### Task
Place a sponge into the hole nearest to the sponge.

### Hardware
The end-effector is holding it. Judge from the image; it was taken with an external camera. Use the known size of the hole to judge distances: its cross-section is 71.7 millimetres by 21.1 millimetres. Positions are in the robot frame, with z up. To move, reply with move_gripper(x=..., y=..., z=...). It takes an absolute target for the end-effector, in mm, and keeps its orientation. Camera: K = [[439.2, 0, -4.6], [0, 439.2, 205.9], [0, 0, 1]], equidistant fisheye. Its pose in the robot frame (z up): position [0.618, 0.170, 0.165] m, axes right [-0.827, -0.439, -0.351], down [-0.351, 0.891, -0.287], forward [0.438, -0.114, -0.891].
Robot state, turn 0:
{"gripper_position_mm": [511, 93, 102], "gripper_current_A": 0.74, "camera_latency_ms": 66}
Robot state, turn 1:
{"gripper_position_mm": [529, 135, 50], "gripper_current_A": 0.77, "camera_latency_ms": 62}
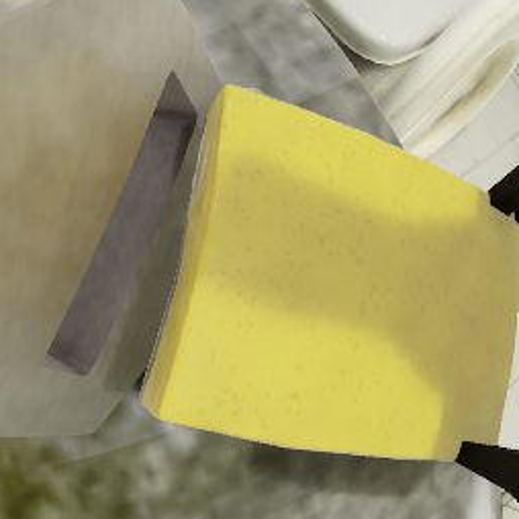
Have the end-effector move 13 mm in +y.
move_gripper(x=529, y=148, z=50)

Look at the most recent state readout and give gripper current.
0.77 A

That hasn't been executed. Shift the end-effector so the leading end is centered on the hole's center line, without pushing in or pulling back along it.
move_gripper(x=529, y=135, z=50)

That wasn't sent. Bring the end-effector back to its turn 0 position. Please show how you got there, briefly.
Now at [529, 135, 50]
Move by [-18, -42, 52]
x: 529 - 18 = 511
y: 135 - 42 = 93
z: 50 + 52 = 102
Final answer: move_gripper(x=511, y=93, z=102)
